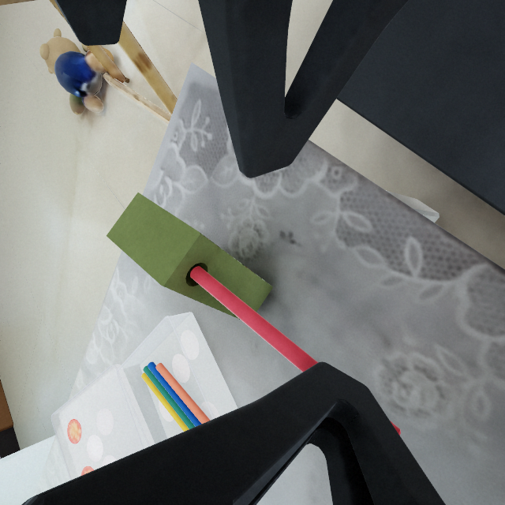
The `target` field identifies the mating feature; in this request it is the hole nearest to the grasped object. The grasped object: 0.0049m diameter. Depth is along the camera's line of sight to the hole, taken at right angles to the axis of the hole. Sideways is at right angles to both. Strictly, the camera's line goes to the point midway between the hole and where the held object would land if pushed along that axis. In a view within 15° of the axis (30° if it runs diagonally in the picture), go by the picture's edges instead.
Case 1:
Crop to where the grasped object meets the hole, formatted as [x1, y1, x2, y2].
[150, 230, 270, 350]
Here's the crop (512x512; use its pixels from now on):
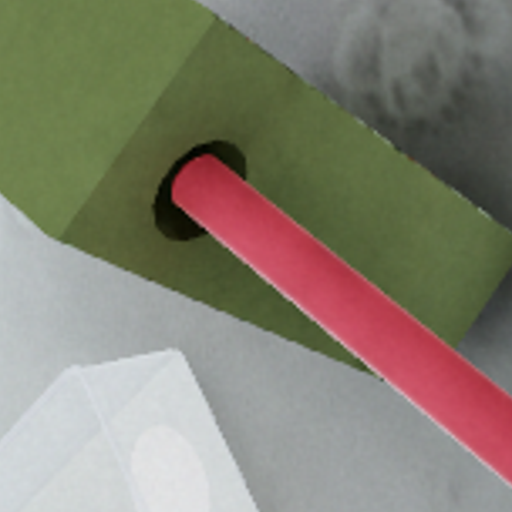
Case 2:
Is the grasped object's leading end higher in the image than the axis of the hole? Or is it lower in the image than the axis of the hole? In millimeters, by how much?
higher, 0.4 mm
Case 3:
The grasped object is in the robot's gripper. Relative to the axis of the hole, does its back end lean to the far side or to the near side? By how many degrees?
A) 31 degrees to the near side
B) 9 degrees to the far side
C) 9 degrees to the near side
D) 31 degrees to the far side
B
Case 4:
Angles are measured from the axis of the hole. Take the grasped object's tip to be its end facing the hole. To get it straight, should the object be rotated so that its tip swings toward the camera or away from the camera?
Away from the camera
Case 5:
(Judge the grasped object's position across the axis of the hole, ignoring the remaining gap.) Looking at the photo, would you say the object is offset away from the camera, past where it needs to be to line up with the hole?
No
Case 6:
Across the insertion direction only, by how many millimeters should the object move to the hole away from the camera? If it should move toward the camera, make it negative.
+2.8 mm
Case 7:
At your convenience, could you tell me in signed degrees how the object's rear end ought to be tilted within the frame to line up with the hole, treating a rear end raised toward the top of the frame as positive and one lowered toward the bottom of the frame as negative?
+2°
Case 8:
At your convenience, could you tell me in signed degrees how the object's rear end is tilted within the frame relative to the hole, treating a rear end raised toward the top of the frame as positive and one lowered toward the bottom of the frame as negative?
-2°
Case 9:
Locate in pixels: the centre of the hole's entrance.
(201, 191)
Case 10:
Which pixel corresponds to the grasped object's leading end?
(191, 177)
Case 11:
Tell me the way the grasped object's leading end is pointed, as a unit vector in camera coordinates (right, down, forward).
[-0.74, -0.52, 0.43]
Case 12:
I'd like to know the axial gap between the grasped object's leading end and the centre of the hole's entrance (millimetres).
0.6 mm
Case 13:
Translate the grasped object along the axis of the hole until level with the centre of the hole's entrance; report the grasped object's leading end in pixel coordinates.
(186, 173)
